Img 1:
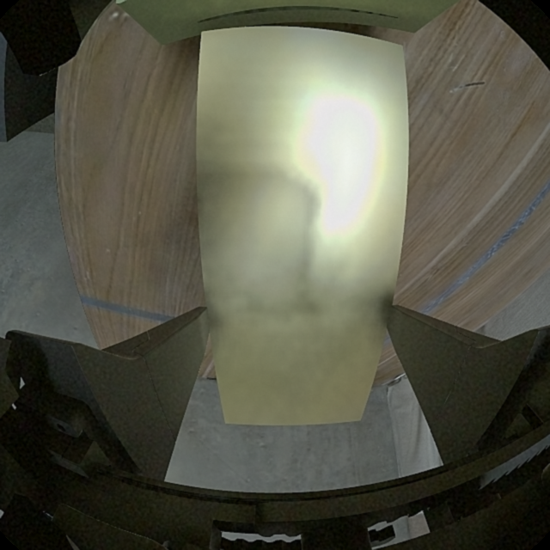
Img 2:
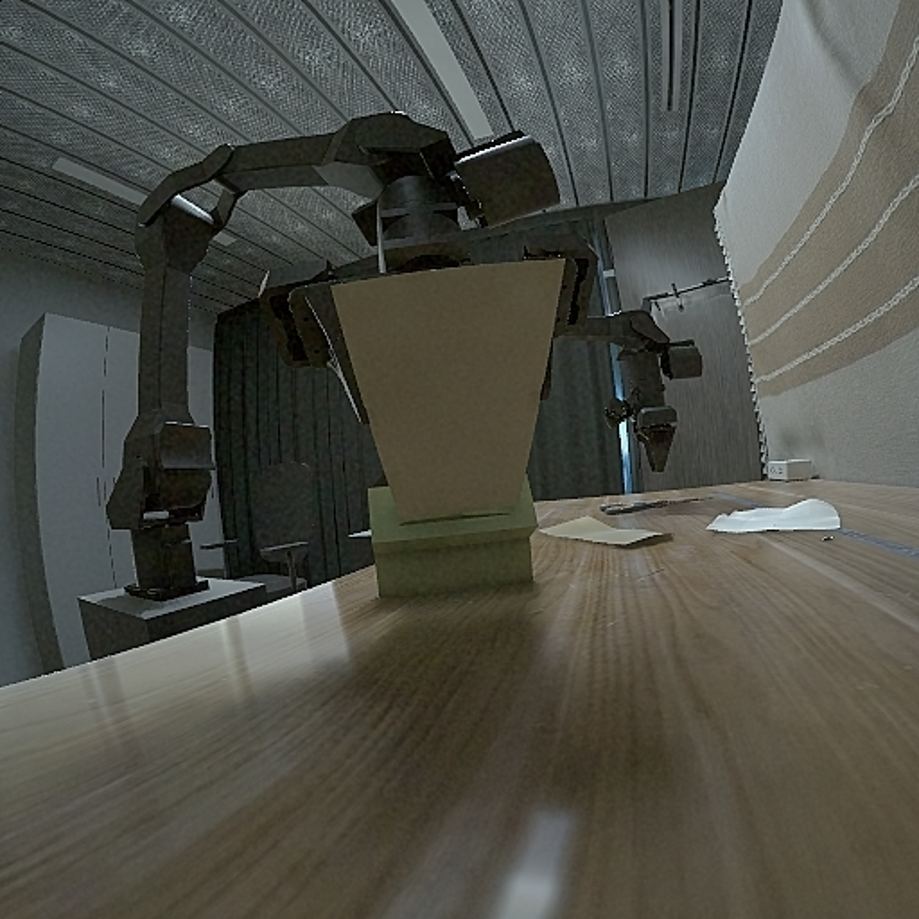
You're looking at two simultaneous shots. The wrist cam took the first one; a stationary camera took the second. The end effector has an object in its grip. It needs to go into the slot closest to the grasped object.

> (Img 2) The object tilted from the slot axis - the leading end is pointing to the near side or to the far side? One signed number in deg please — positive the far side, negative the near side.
-1

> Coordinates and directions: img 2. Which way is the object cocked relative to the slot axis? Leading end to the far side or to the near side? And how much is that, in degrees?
near side, 1°

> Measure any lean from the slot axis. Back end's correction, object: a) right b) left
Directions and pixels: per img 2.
a

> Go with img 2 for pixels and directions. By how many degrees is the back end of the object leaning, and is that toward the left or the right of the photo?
8°, toward the left.

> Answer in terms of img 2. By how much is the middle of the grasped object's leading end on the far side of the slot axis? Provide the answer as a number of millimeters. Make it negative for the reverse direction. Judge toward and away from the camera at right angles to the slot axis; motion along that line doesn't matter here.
-0.7

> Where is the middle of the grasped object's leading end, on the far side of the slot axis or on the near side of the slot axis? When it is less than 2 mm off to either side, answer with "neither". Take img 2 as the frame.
neither

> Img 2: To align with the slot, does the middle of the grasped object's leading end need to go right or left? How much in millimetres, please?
left, 0.3 mm
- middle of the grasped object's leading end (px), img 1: [306, 27]
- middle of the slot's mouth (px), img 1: [303, 7]
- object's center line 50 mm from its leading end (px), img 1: [308, 142]
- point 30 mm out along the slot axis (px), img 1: [313, 68]
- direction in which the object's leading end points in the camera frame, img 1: [0.00, -0.94, -0.35]
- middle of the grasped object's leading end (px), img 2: [460, 513]
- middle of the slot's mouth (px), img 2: [458, 517]
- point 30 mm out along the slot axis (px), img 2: [463, 500]
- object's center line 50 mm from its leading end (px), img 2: [458, 477]
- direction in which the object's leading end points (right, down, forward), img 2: [0.02, 0.52, 0.85]
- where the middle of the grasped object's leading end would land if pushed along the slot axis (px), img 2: [458, 518]
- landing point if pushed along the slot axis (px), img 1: [302, 8]
